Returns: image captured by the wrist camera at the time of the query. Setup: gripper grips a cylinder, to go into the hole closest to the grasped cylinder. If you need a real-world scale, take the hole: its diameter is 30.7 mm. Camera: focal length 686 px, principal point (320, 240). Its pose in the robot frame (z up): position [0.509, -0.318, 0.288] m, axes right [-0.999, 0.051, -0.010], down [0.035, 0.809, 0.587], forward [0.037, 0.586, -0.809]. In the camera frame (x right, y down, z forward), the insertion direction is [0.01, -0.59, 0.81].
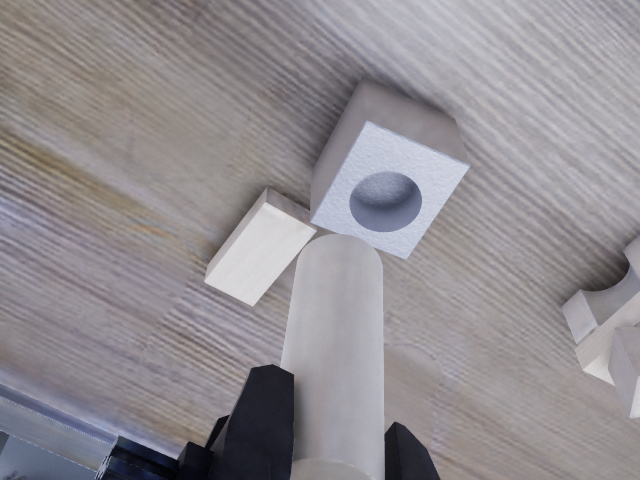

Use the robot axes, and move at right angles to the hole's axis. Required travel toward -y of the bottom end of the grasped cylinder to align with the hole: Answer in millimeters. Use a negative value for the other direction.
-10.8

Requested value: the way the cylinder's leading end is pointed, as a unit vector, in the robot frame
[-0.06, 0.02, -1.00]

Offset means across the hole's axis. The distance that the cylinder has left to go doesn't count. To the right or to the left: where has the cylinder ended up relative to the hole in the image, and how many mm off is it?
To the left, 19.3 mm

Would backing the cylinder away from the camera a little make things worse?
No

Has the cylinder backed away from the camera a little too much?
No

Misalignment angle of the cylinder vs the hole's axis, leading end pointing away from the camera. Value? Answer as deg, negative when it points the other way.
1

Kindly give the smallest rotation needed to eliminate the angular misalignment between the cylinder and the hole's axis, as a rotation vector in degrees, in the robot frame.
[-1, -4, 0]

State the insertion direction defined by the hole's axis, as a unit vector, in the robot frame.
[0.00, 0.00, -1.00]
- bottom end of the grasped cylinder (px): (339, 269)
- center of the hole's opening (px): (385, 202)
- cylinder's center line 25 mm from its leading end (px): (335, 316)
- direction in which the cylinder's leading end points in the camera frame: [0.07, -0.57, 0.82]
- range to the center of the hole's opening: 29.2 cm
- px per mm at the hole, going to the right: 2.4
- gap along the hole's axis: 57.6 mm
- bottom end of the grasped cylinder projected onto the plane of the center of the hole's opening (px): (337, 182)
